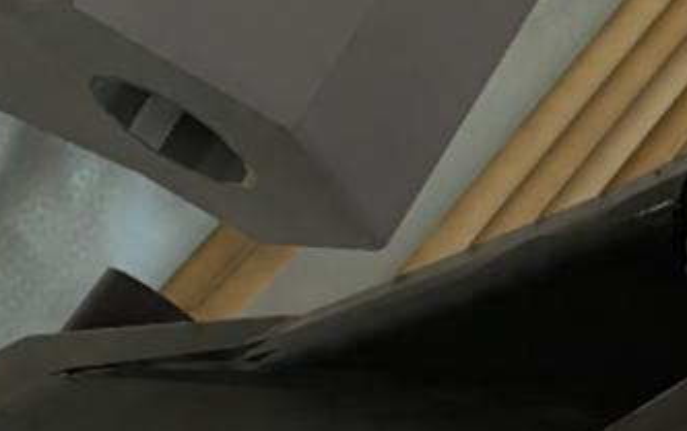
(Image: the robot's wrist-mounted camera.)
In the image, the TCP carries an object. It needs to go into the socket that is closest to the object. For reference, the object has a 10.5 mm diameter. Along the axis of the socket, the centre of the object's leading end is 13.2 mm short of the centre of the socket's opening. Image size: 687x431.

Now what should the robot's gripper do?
Swing the object's tail end 5° right and 4° to the near side, pivoting on its leading end. Shift the object 6.6 mm left and 8.6 mm to the far side. Then slide it straight in.
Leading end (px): (170, 315)
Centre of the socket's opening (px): (171, 132)
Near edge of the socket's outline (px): (184, 110)
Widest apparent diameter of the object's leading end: 158 px
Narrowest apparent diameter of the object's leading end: 22 px
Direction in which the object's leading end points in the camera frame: [0.62, -0.78, 0.12]
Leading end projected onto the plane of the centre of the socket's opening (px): (272, 153)
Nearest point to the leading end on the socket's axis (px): (73, 285)
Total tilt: 6°
